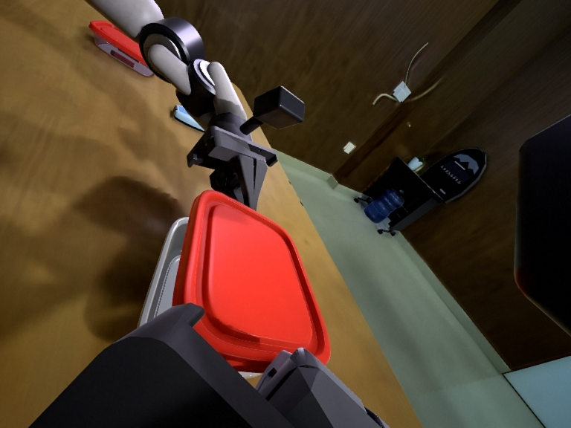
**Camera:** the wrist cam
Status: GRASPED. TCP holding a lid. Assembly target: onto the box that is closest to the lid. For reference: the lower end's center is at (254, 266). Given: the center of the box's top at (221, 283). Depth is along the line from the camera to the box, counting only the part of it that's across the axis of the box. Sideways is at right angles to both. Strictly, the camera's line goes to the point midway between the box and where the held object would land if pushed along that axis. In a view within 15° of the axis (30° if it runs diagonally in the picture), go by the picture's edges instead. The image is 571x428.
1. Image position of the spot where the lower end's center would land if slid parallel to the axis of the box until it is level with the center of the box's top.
(226, 294)

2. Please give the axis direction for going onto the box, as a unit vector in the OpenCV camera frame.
[-0.60, 0.64, 0.49]

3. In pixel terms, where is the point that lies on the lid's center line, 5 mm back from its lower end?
(258, 262)

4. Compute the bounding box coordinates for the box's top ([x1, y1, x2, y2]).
[119, 209, 280, 379]

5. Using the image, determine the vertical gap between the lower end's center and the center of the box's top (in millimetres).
50.8 mm

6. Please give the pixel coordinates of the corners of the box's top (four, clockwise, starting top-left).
(174, 209), (266, 241), (280, 377), (119, 379)

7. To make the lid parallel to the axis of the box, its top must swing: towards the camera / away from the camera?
Towards

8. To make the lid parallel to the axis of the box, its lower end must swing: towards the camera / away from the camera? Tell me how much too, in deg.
Away, 11 degrees

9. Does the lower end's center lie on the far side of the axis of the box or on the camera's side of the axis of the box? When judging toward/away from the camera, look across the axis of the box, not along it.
Camera's side

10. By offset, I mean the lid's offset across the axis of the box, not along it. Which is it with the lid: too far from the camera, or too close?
Too close to the camera, 5.2 mm.

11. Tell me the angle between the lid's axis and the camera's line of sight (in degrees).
56 degrees

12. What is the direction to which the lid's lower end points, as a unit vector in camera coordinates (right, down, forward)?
[-0.65, 0.68, 0.32]

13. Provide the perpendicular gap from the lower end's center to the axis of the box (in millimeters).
11.5 mm
